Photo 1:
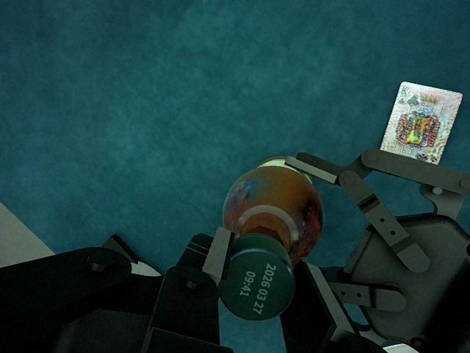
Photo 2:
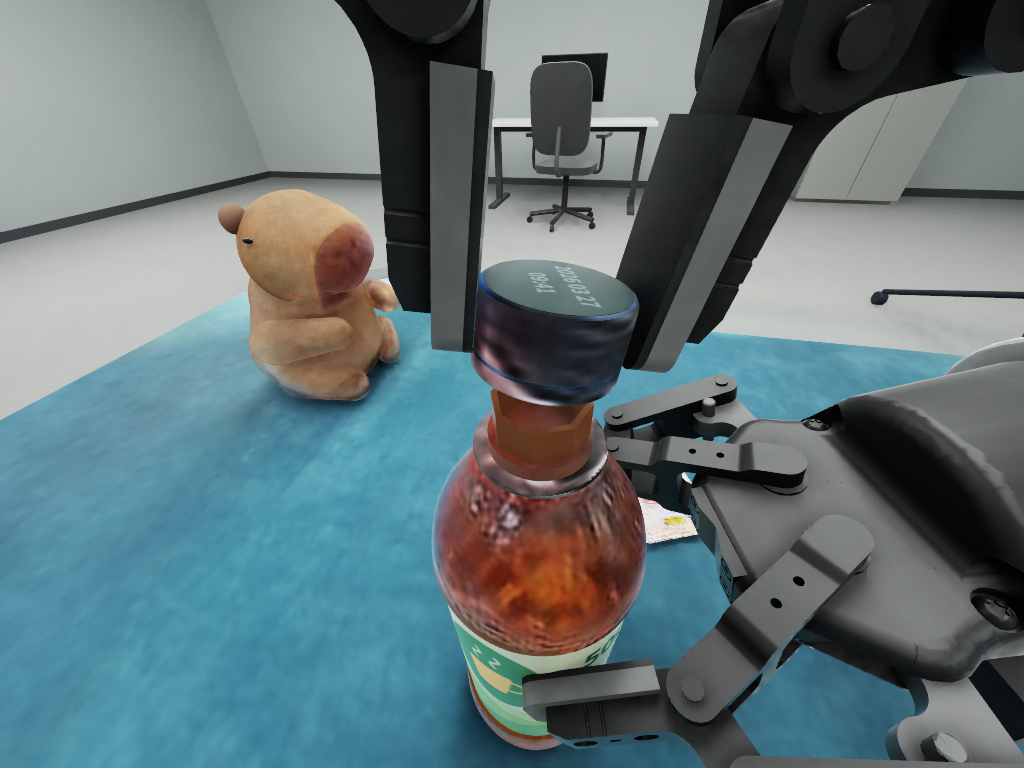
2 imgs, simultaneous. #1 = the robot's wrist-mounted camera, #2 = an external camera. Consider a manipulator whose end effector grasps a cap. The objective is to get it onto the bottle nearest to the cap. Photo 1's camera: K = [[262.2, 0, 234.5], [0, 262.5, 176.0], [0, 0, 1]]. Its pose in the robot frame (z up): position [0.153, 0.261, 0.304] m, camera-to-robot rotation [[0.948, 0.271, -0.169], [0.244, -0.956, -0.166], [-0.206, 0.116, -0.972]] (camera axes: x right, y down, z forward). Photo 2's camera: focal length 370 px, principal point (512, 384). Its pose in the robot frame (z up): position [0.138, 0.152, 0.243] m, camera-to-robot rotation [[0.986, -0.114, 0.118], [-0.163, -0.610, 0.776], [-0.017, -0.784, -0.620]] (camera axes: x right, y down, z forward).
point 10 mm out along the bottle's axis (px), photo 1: (259, 256)
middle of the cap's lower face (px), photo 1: (255, 266)
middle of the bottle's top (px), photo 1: (262, 247)
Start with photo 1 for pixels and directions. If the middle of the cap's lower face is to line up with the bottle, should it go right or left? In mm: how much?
right, 0.6 mm
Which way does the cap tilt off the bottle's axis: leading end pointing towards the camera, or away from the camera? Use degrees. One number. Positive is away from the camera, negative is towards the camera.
2
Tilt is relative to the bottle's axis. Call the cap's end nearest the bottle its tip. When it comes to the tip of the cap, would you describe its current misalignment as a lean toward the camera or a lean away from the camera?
Away
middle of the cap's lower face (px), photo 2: (543, 361)
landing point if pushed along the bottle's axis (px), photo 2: (541, 408)
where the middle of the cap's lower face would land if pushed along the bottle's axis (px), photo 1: (259, 254)
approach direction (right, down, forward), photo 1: [0.21, -0.12, 0.97]
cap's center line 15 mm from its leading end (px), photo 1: (255, 285)
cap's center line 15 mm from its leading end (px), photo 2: (557, 286)
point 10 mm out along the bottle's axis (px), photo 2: (542, 360)
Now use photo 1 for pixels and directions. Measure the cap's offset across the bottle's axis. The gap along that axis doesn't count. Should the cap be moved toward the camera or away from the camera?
toward the camera
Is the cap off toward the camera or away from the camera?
away from the camera
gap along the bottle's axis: 12.4 mm
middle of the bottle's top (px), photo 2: (540, 396)
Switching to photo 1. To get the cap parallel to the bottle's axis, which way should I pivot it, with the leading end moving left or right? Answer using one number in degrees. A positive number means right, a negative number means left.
8
